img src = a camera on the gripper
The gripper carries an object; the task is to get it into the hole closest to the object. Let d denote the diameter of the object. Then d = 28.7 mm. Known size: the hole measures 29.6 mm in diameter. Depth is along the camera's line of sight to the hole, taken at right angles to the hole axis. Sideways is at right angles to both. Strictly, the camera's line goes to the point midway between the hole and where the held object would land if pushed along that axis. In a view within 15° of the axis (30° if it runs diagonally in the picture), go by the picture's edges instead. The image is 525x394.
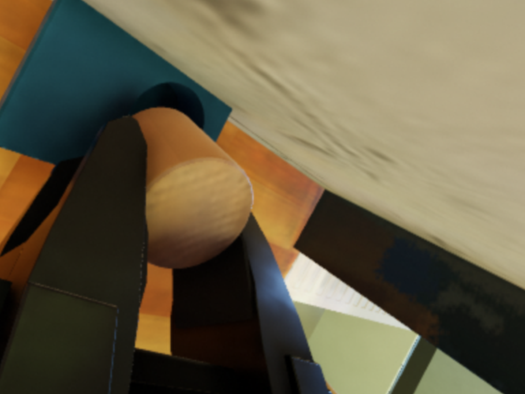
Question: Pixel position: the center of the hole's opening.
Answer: (167, 126)
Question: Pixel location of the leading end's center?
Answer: (155, 150)
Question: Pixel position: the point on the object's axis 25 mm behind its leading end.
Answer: (187, 205)
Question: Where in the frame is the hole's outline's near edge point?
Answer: (134, 101)
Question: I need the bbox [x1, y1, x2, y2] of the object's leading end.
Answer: [108, 106, 198, 190]
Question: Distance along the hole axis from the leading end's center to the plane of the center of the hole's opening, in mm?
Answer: 5 mm
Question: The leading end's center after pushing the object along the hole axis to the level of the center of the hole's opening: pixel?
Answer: (147, 144)
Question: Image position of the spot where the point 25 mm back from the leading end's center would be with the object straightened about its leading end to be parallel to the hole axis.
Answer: (203, 191)
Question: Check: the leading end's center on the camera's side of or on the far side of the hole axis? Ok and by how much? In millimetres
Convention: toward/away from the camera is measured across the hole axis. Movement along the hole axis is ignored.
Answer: camera's side, 2 mm
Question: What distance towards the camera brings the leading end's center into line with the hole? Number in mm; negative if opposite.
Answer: -2
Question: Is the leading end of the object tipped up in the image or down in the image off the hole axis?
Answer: up
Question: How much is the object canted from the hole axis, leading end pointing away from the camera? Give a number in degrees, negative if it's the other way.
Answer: 3
